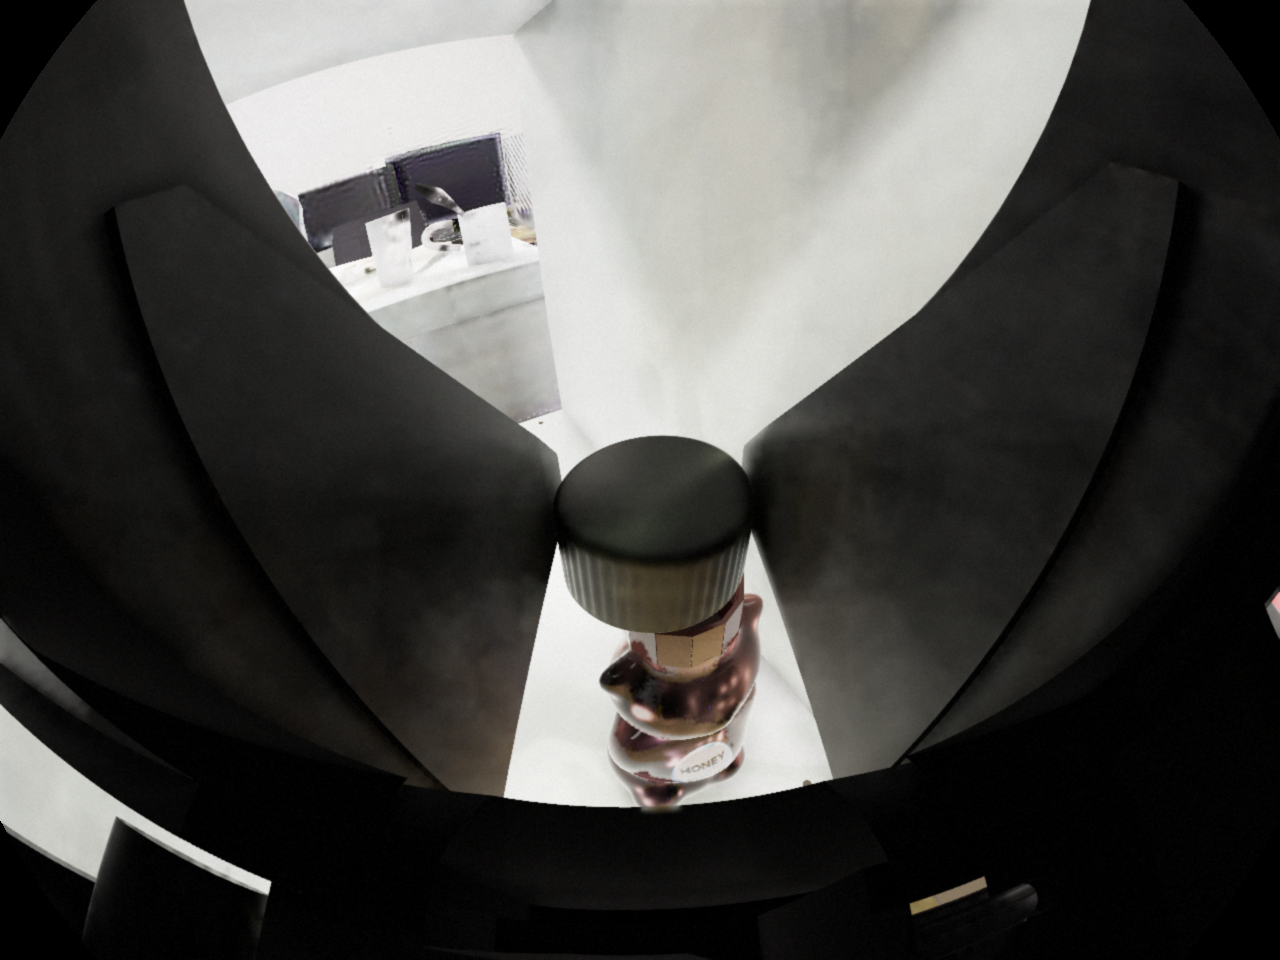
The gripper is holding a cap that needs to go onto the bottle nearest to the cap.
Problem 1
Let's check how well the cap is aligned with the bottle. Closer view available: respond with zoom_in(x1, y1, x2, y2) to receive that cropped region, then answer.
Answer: zoom_in(450, 450, 810, 810)
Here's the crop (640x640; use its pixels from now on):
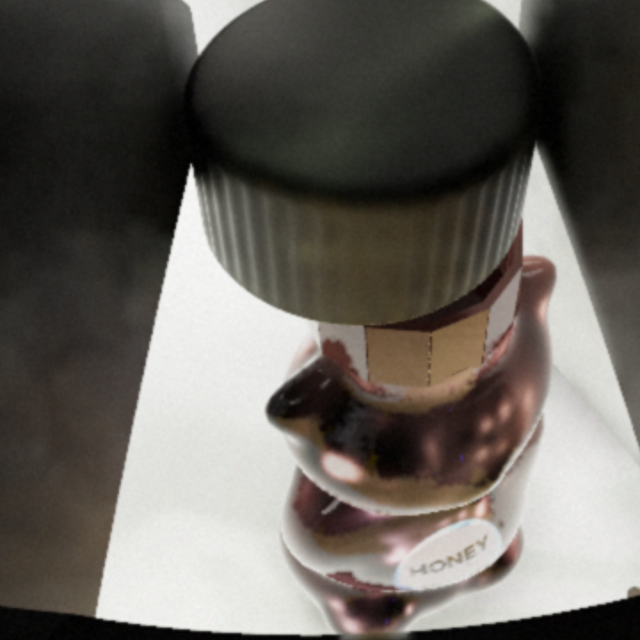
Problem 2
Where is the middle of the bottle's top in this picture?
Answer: (409, 235)
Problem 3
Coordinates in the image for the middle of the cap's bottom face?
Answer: (362, 191)
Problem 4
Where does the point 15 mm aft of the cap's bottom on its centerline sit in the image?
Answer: (360, 100)
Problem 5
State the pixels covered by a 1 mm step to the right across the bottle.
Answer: 6.9
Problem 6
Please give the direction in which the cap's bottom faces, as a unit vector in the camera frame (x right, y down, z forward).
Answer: [0.03, 0.76, 0.65]
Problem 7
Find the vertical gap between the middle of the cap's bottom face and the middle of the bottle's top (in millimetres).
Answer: 22.4
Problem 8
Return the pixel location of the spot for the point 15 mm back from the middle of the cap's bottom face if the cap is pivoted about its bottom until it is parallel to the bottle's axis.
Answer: (357, 97)
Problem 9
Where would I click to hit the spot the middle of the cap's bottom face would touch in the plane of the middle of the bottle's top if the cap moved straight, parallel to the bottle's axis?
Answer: (368, 298)
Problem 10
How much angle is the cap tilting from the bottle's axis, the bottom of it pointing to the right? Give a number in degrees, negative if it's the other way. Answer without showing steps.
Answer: -1
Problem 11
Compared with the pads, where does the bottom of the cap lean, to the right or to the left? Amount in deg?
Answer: 0 degrees
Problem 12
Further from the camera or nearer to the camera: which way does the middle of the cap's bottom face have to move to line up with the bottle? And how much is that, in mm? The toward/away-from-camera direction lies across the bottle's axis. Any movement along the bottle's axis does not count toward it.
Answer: 11.0 mm further
